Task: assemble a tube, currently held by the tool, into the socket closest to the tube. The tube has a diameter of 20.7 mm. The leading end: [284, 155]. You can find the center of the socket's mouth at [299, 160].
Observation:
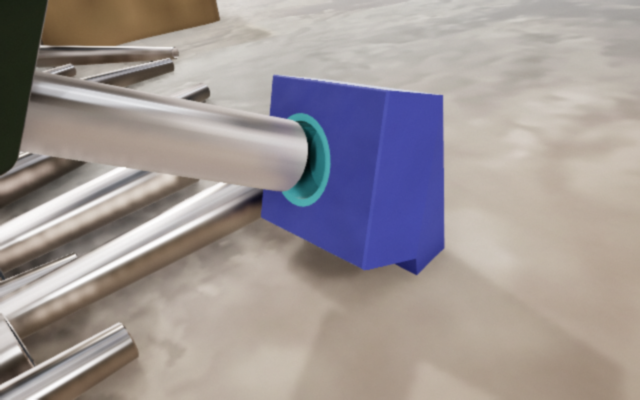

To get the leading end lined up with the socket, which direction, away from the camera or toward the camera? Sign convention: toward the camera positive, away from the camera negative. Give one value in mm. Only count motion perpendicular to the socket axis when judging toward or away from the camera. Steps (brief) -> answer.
Leading end at [284, 155], socket at [299, 160]
Gap along the axis ≈ 2.7 mm
Pushed straight in, it lands at [292, 155]
Its miss has a component of 7.3 px away from the camera
Scale that way ≈ 2.11 px/mm
Offset = 7.3 / 2.11 = 3.5 mm
Answer: 3.5

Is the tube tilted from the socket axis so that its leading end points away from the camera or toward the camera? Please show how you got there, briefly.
If it were straight, the tube would be seen about 54° from end-on
It's seen about 52° from end-on
Its back end leans 54 - 52 = 2° toward the camera, so its leading end points away from the camera
Answer: Away

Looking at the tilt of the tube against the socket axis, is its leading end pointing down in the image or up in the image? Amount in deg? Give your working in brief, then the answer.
Leading end at [284, 155]
50 mm back along its center line: [109, 125]
If it were straight, that would be at [105, 160]
The difference has a component of 34.9 px up in the image
At about 4.52 px/mm, that's 34.9 / 4.52 = 7.7 mm
Its back end leans asin(7.7 / 50) = 9° that way, so its leading end points down in the image
Answer: Down, 9°
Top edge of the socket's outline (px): [298, 120]
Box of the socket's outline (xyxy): [276, 120, 325, 199]
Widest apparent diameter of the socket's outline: 78 px
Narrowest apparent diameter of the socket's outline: 48 px
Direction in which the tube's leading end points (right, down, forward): [0.73, 0.08, 0.68]
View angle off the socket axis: 52°
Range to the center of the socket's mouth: 14.7 cm
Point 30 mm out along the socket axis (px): [204, 163]
